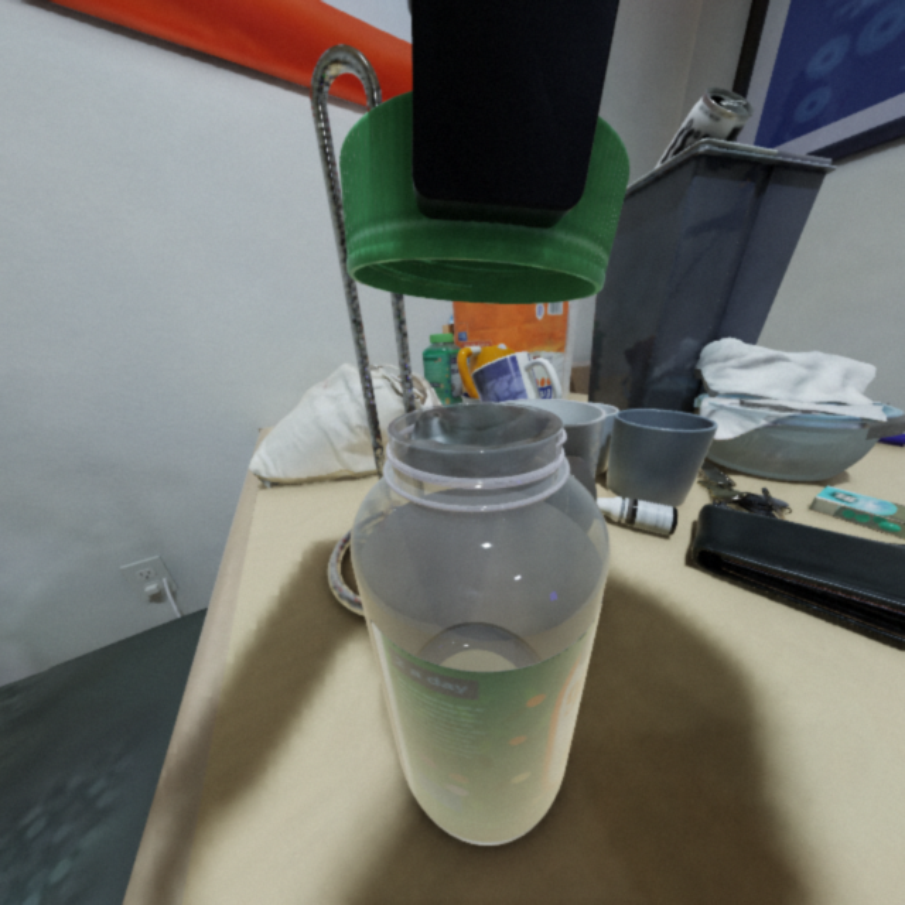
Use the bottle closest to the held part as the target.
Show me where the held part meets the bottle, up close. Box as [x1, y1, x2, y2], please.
[280, 80, 710, 510]
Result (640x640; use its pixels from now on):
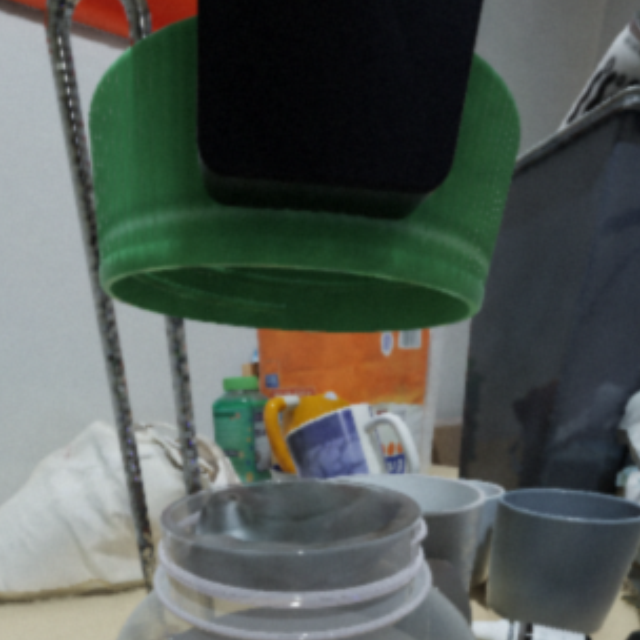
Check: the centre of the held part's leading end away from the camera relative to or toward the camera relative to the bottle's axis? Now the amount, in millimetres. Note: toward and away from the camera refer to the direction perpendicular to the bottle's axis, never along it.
2.4 mm away
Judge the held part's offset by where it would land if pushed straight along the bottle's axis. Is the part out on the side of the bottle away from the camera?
Yes
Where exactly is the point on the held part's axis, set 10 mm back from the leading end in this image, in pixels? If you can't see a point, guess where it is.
(292, 237)
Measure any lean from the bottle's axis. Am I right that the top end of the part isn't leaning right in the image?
No
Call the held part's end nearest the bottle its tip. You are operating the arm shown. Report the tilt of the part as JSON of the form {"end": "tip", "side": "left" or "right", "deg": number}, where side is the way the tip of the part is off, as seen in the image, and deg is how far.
{"end": "tip", "side": "left", "deg": 6}
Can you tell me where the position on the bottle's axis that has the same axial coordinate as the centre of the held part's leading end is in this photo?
(282, 308)
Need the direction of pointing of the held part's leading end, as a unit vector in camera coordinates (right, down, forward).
[-0.06, 0.92, 0.40]
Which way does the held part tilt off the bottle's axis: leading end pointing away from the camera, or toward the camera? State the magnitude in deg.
1° away
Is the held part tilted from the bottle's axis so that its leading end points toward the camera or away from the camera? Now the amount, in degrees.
1° away
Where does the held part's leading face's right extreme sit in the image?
(464, 321)
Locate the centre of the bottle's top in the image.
(287, 504)
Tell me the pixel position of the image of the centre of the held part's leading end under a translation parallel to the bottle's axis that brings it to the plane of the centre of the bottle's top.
(290, 501)
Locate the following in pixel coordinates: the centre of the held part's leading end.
(286, 310)
